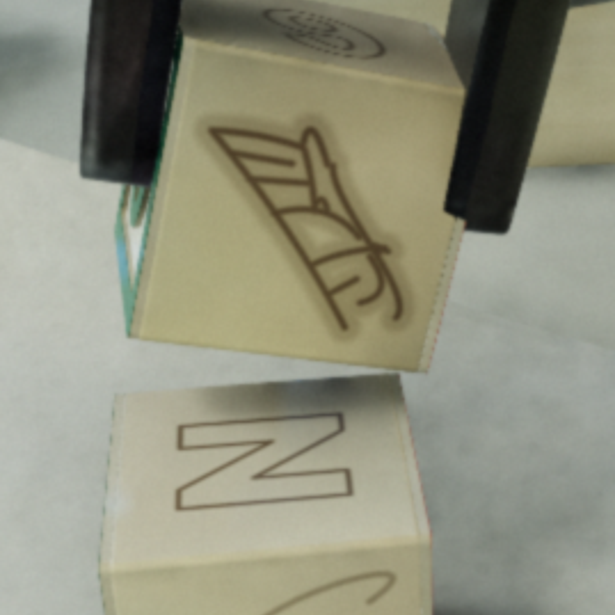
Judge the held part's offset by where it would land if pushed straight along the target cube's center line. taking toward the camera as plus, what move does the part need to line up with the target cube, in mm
+18.5 mm
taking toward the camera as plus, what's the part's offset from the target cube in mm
-18.5 mm
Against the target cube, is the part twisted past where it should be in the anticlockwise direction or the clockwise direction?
anticlockwise
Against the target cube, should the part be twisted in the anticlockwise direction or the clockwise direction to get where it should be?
clockwise
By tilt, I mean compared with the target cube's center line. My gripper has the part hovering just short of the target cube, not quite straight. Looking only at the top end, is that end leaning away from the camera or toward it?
Away from the camera.
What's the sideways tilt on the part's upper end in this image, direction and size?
Right, 15°
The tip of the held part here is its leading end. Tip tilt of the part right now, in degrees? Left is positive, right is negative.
+15°
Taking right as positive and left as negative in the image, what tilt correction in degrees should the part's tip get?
15°
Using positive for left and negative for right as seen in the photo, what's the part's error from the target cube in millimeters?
-1.1 mm
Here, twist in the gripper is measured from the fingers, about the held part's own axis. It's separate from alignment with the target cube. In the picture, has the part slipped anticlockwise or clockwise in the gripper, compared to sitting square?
anticlockwise
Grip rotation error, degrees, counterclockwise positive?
+7°
